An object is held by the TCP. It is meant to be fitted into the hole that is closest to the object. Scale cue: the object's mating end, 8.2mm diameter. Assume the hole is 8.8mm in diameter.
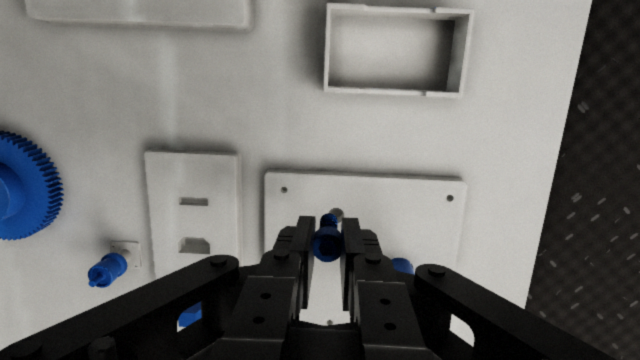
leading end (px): (328, 221)
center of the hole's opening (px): (335, 215)
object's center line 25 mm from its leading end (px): (327, 244)
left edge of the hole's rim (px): (327, 215)
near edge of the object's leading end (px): (328, 212)
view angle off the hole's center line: 21°
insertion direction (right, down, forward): [0.03, -0.27, 0.96]
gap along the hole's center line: 27.2 mm
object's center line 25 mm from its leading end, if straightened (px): (328, 243)
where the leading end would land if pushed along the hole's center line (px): (329, 202)
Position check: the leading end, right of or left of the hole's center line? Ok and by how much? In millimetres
left, 3.7 mm
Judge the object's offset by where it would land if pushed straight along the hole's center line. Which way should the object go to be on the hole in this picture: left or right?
right
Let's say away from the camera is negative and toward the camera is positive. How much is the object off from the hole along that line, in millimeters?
+7.8 mm
